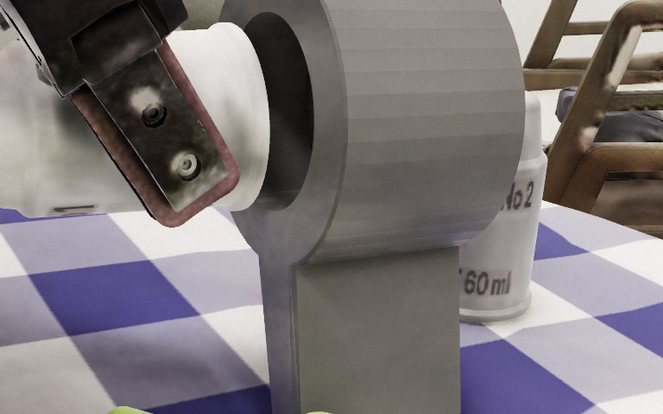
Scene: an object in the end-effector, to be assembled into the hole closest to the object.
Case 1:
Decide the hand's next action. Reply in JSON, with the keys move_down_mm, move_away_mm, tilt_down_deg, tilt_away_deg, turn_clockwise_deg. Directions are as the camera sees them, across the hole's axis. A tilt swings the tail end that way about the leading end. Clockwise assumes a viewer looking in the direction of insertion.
{"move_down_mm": -0.8, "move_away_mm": -13.7, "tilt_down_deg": -1, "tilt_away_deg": -1, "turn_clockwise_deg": 0}
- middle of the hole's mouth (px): (267, 112)
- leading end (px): (232, 117)
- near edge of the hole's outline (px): (313, 110)
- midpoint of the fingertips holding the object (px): (168, 171)
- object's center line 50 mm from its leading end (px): (21, 130)
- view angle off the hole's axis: 65°
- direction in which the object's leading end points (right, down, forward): [0.88, -0.10, 0.46]
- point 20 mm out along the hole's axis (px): (186, 116)
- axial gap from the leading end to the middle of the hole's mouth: 3 mm
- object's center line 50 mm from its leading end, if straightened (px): (22, 126)
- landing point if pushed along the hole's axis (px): (243, 116)
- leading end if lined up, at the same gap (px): (255, 113)
